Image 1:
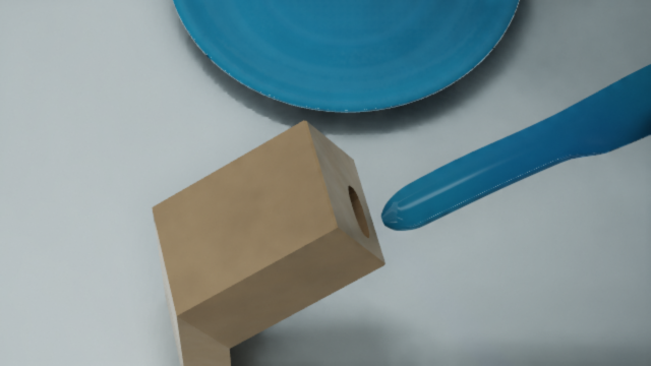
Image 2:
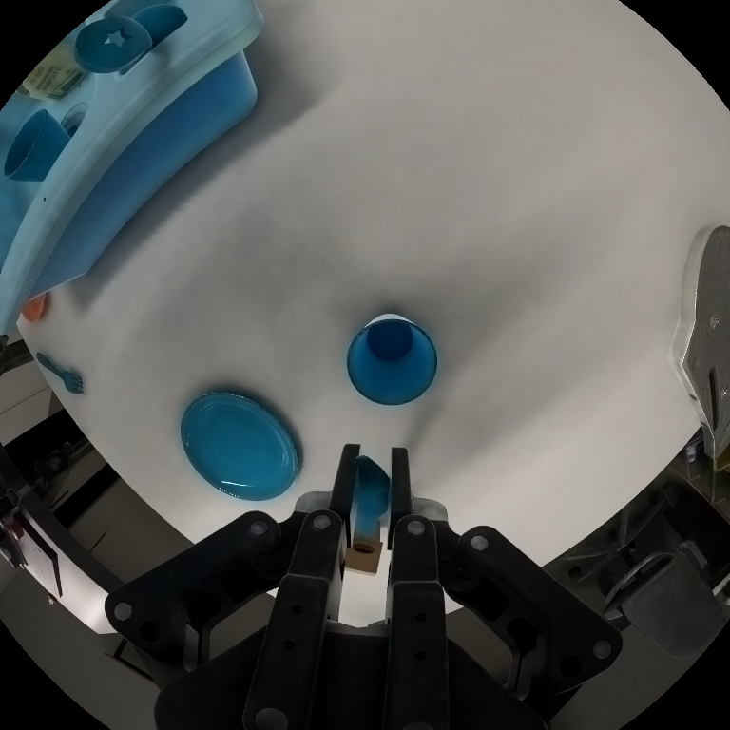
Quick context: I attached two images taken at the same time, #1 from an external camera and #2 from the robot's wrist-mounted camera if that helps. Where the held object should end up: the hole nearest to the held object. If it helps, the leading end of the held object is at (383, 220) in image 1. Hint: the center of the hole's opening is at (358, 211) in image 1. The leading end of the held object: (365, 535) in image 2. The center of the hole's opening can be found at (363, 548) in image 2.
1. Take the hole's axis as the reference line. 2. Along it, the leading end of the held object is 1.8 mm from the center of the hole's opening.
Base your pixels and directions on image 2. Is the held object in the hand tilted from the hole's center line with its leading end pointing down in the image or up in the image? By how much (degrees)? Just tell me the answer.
Down, 5.0°

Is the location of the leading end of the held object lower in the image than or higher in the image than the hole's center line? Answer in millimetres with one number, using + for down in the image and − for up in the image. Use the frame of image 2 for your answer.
-9

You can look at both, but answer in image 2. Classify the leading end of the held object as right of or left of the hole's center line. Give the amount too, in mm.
Right, 1 mm
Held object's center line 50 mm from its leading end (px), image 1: (579, 127)
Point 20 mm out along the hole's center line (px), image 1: (433, 170)
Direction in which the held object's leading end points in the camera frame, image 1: [-0.87, 0.42, 0.24]
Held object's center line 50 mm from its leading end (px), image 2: (368, 510)
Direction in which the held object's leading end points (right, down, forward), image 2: [-0.03, 0.73, 0.68]
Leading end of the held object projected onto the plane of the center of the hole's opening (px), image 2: (365, 535)
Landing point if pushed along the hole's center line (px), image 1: (376, 224)

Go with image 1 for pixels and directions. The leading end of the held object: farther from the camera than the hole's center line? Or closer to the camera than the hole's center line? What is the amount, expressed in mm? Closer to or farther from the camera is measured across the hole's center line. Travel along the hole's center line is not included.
Farther, 8 mm

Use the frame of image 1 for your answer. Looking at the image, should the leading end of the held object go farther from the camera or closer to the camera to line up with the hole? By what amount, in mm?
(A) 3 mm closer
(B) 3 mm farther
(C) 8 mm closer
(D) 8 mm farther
C
